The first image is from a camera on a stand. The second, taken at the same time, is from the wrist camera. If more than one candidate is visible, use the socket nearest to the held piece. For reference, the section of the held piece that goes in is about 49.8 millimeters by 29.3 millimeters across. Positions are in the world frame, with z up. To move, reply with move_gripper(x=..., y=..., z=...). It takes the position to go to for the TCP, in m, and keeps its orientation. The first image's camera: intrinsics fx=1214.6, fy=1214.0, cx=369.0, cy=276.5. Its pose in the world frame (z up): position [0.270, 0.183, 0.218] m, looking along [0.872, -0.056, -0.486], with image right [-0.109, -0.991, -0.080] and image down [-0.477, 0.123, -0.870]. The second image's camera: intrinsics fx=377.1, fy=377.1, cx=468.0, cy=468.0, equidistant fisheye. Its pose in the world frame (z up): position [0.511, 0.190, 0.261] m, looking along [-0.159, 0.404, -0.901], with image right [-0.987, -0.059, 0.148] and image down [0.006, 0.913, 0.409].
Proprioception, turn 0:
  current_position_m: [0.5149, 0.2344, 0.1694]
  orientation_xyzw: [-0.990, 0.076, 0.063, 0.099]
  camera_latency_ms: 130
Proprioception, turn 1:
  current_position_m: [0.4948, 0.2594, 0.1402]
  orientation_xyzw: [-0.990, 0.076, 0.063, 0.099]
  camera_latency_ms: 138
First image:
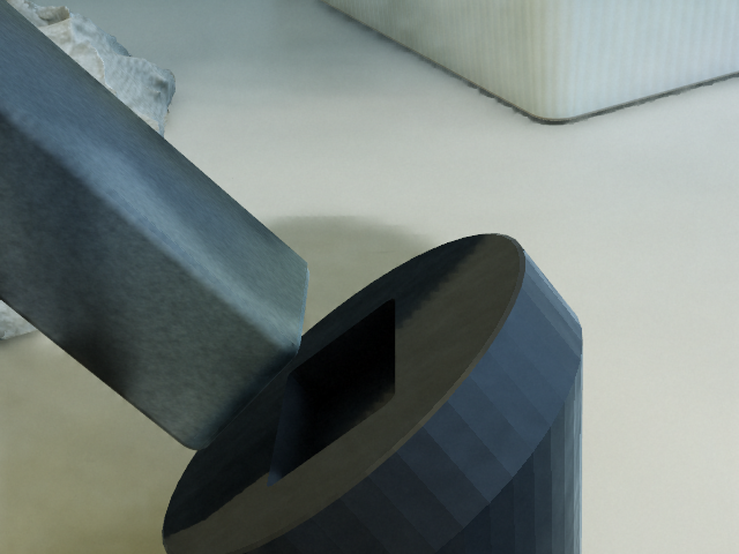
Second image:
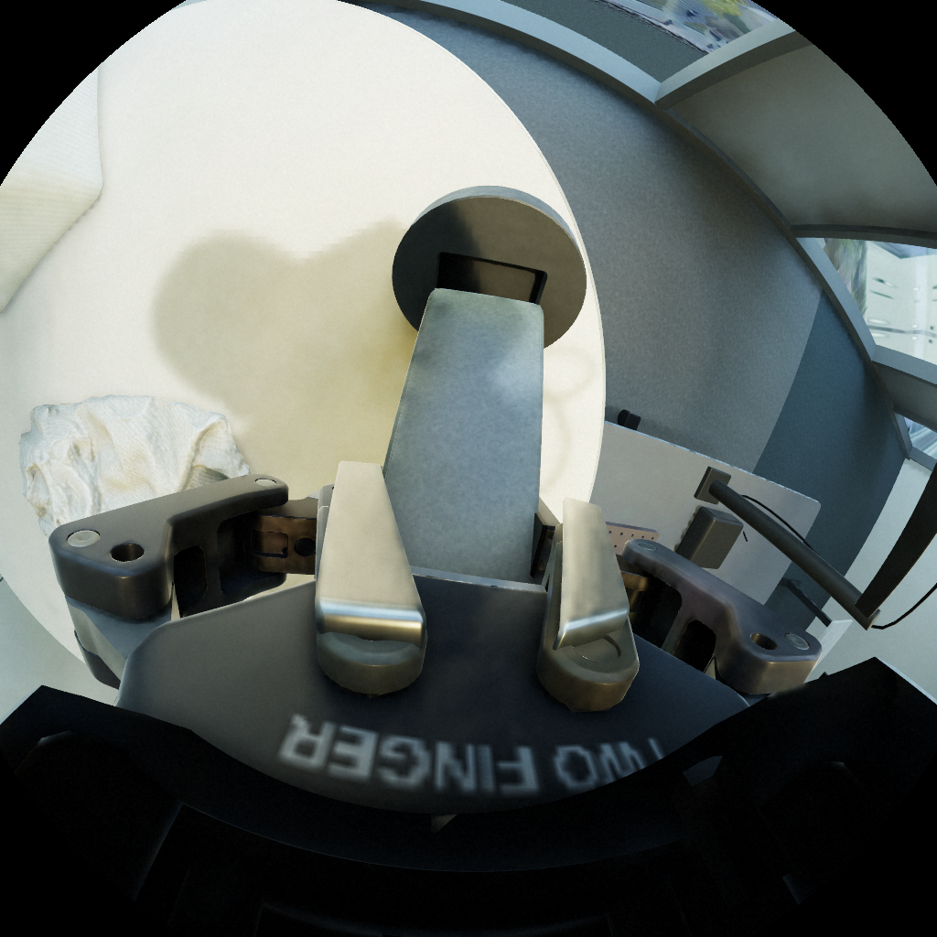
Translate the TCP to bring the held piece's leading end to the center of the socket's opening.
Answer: move_gripper(x=0.4928, y=0.2454, z=0.1331)
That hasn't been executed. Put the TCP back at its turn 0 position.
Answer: move_gripper(x=0.5149, y=0.2344, z=0.1694)
